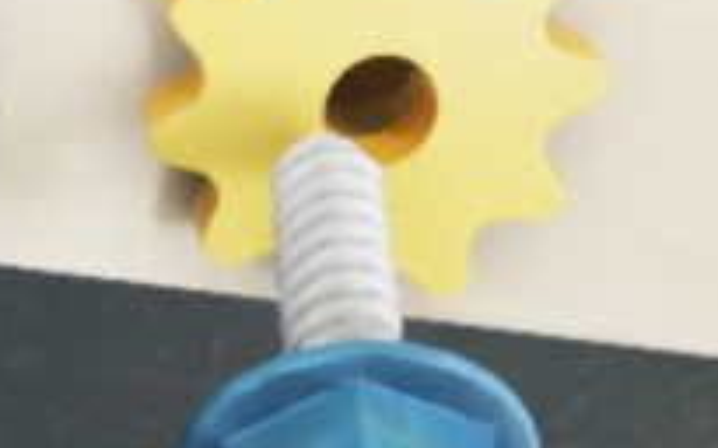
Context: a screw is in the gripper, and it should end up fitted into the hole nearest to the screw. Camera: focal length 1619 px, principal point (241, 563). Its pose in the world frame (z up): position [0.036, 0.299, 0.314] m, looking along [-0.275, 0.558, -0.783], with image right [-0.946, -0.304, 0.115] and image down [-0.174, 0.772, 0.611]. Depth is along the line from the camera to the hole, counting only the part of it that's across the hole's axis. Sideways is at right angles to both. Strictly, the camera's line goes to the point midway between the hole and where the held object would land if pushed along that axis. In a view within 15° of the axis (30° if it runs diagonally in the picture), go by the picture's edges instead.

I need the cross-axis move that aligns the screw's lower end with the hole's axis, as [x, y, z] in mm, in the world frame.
[-7.2, -5.4, 0.0]
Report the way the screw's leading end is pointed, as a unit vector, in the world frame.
[-0.02, -0.22, -0.98]
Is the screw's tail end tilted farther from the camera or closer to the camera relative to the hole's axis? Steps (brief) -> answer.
Leading end at (319, 174)
30 mm back along its center line: (336, 356)
If it were straight, that would be at (366, 304)
The difference has a component of 39.5 px farther from the camera
At about 8.72 px/mm, that's 39.5 / 8.72 = 4.5 mm
Its tail end leans asin(4.5 / 30) = 9° that way, so its leading end points closer to the camera
Answer: Farther
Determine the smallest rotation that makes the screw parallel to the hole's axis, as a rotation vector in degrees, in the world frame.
[13, -1, 0]
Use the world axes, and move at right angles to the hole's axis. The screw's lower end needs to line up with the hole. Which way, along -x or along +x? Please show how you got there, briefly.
Move right ≈ 9.0 mm, along [-0.75, -0.66, 0.00]
Move farther from the camera ≈ 0.7 mm, along [-0.66, 0.75, 0.00]
x: 9.0 × -0.75 + 0.7 × -0.66 = -7.2 mm
Answer: -x
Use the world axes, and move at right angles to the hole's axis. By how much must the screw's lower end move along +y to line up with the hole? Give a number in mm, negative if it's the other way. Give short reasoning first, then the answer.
Move right ≈ 9.0 mm, along [-0.75, -0.66, 0.00]
Move farther from the camera ≈ 0.7 mm, along [-0.66, 0.75, 0.00]
y: 9.0 × -0.66 + 0.7 × 0.75 = -5.4 mm
Answer: -5.4
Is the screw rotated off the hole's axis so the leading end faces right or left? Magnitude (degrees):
9° right
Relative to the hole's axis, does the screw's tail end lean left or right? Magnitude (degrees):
9° left
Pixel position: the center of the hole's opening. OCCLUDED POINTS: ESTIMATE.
(380, 112)
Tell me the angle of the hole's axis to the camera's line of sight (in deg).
25
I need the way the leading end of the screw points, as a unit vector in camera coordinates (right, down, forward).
[-0.03, -0.76, 0.65]
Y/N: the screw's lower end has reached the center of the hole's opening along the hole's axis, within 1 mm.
No
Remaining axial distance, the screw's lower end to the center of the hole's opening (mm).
9.6 mm
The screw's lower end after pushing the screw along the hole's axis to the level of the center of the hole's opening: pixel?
(307, 139)
